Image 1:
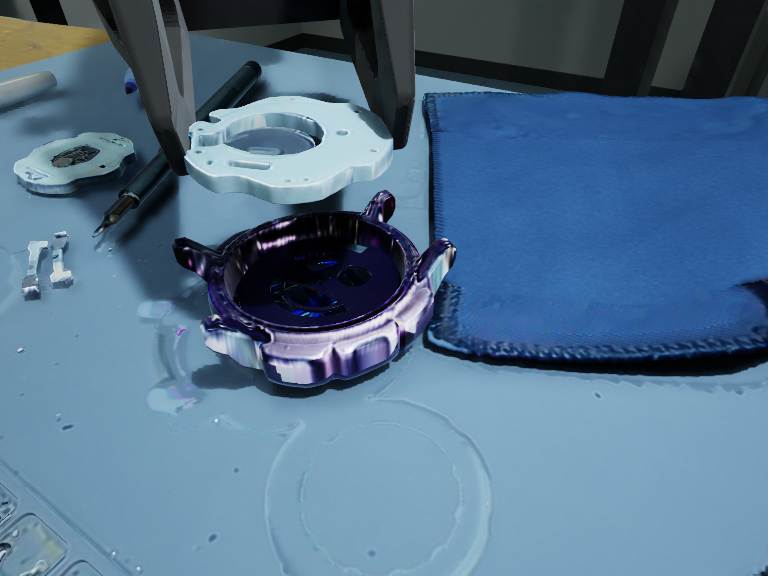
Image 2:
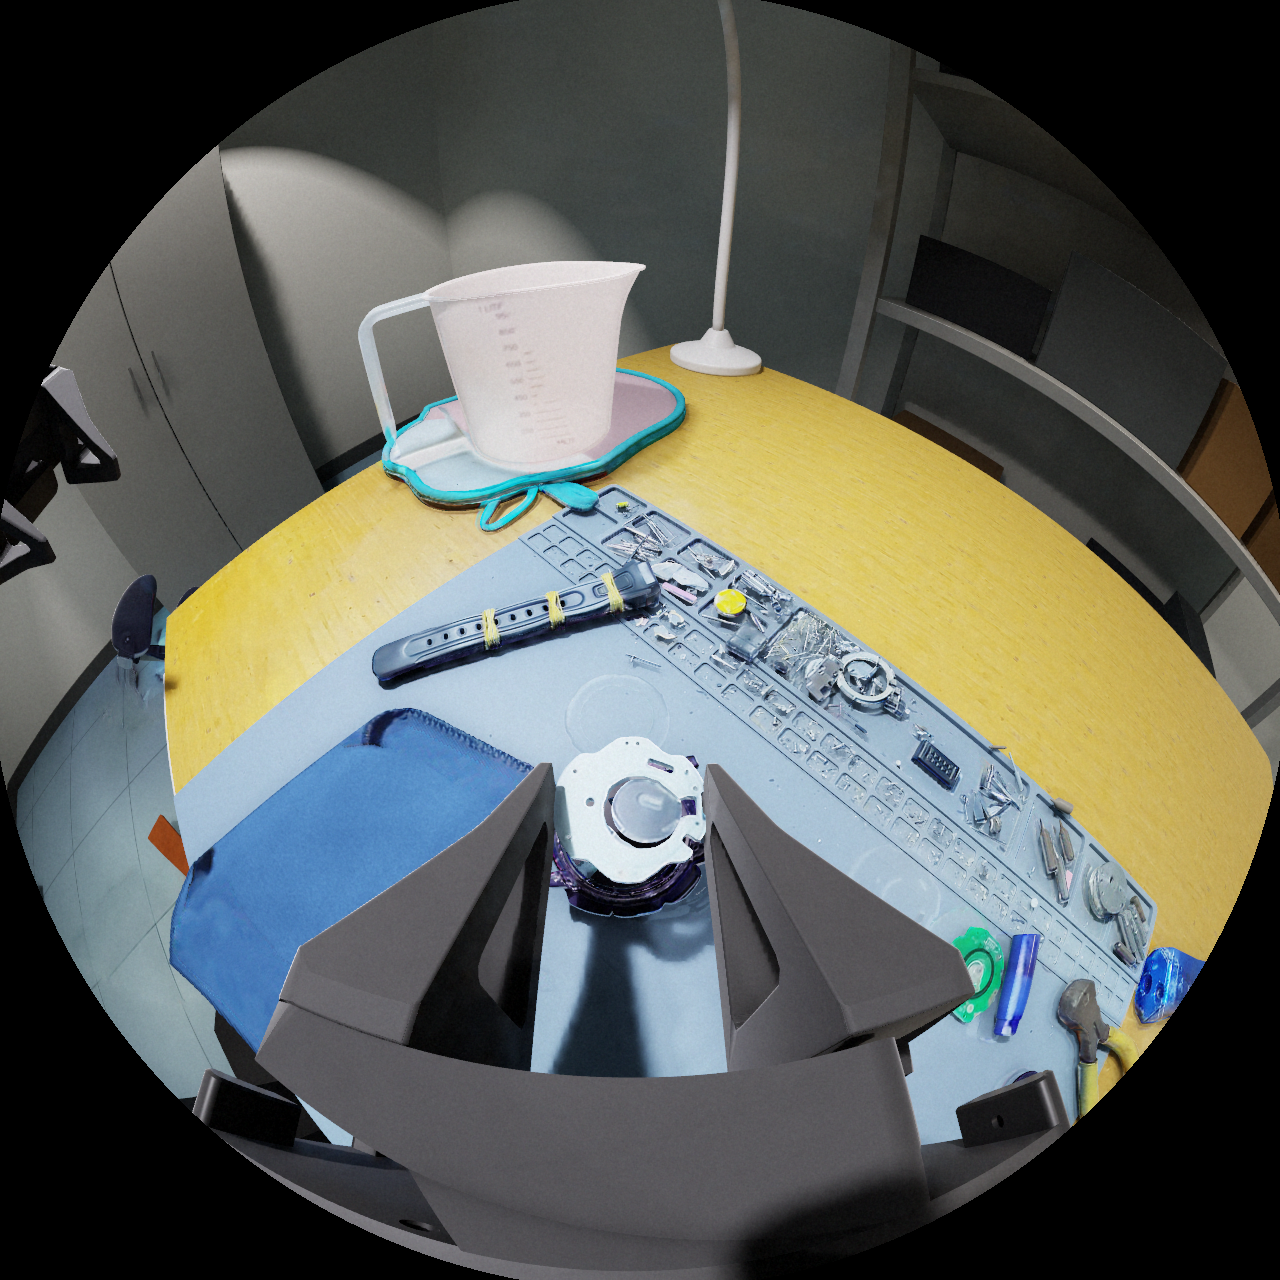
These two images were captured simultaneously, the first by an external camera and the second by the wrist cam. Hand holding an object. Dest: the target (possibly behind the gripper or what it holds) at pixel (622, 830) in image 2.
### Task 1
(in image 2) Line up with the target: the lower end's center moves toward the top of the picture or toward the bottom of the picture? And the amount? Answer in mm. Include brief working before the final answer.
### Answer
Lower end at (630, 809), target at (622, 830)
Gap along the axis ≈ 32.6 mm
Pushed straight on, it lands at (631, 834)
Its miss has a component of 4.5 px toward the bottom of the picture
Scale that way ≈ 2.95 px/mm
Offset = 4.5 / 2.95 = 1.5 mm
=> 1.5 mm up
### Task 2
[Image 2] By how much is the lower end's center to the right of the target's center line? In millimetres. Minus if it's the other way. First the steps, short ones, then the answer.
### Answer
Lower end at (630, 809), target at (622, 830)
Gap along the axis ≈ 32.6 mm
Pushed straight on, it lands at (631, 834)
Its miss has a component of 8.4 px to the right
Scale that way ≈ 3.1 px/mm
Offset = 8.4 / 3.1 = 2.7 mm
=> 2.7
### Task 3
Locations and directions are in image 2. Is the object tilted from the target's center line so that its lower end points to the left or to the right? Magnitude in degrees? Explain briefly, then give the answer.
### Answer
Lower end at (630, 809)
10 mm back along its center line: (628, 797)
If it were straight, that would be at (629, 798)
The difference has a component of 1.1 px to the left
At about 4.26 px/mm, that's 1.1 / 4.26 = 0.3 mm
Its top leans asin(0.3 / 10) = 2° that way, so its lower end points to the right
=> 2° right
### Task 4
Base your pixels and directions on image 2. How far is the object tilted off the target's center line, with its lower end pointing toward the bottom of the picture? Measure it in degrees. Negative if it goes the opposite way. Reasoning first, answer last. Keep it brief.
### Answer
Lower end at (630, 809)
10 mm back along its center line: (628, 797)
If it were straight, that would be at (629, 798)
The difference has a component of 1.4 px toward the top of the picture
At about 4.0 px/mm, that's 1.4 / 4.0 = 0.4 mm
Its top leans asin(0.4 / 10) = 2° that way, so its lower end points toward the bottom of the picture
=> 2
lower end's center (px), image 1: (291, 150)
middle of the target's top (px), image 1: (320, 282)
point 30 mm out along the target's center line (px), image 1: (307, 164)
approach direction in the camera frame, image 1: [0.01, 0.77, 0.64]
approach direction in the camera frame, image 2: [-0.01, 0.59, 0.80]
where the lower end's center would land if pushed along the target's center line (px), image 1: (308, 280)
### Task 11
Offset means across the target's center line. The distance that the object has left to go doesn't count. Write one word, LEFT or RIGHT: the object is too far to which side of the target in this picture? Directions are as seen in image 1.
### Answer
LEFT
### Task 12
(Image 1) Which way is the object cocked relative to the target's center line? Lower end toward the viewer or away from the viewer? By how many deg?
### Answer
2° away
